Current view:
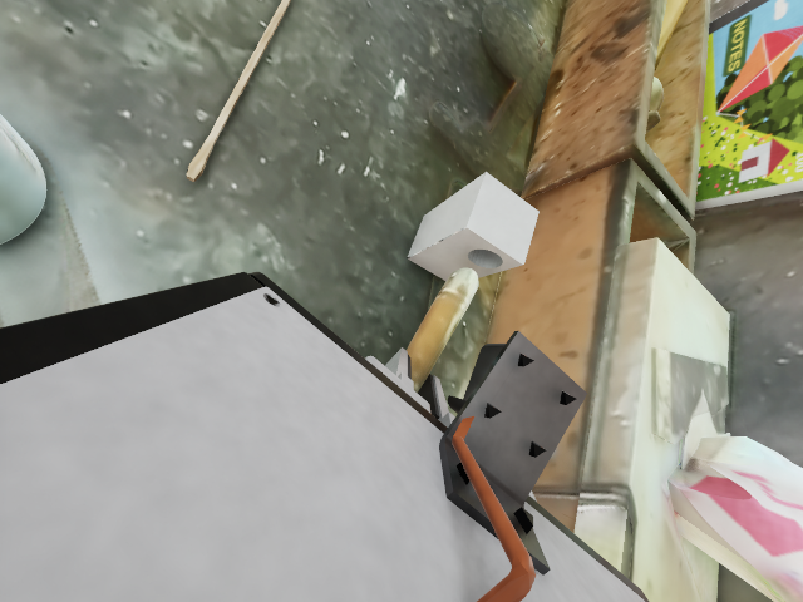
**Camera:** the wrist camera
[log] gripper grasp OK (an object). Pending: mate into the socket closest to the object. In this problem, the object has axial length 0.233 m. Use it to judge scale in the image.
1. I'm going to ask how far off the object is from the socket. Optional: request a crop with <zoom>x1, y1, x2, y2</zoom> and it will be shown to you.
<zoom>360, 180, 560, 380</zoom>
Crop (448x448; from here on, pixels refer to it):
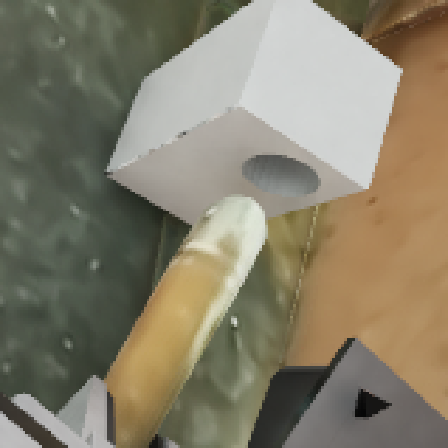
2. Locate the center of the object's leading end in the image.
x=244, y=206
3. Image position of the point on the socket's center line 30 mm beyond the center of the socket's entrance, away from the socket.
x=250, y=267
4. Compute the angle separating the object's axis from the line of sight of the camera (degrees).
63
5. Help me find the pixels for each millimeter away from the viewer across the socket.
1.6
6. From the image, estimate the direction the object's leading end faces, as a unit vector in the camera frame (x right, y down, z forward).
[0.50, -0.81, 0.30]
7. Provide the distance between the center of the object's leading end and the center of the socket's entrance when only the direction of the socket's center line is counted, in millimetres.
17
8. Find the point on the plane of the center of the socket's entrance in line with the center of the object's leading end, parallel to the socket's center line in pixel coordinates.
x=262, y=155
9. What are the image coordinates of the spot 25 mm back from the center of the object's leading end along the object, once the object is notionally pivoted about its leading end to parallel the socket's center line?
x=217, y=288
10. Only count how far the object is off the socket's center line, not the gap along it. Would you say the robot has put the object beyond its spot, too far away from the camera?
No
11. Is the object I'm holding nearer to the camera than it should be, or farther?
It's nearer than it should be.
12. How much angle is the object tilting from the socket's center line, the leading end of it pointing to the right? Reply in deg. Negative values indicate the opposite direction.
10
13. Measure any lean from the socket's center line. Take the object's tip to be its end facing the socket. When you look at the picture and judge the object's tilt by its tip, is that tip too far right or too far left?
The tip is too far right.
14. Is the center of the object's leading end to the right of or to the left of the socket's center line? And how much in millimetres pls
7 mm left
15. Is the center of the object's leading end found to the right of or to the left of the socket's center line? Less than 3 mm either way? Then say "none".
Left
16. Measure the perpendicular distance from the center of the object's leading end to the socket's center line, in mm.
11
